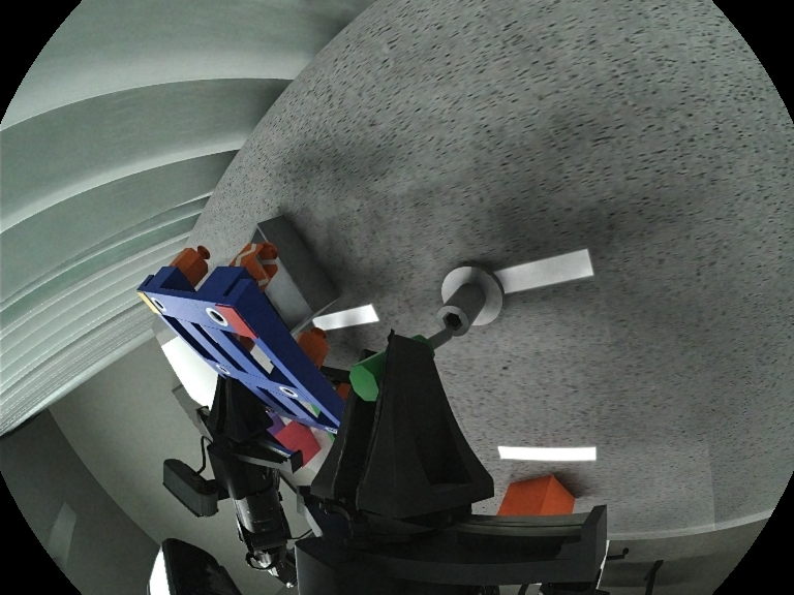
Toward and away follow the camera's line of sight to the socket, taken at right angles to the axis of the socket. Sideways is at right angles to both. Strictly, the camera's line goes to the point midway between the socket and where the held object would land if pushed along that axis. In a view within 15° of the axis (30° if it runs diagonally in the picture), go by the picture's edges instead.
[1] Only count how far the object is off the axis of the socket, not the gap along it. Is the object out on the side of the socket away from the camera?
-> No
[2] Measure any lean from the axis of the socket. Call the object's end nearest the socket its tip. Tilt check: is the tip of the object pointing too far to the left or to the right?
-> right
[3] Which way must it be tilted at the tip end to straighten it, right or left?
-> left
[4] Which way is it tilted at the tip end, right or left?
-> right
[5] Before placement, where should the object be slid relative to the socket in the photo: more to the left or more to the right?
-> It should be slid more to the left.
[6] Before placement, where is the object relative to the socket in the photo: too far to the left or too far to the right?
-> It's too far to the right.
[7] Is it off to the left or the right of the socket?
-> right
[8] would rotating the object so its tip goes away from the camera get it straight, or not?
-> no
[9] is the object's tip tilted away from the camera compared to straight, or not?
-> yes
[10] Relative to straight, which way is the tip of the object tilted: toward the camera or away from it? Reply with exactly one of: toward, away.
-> away
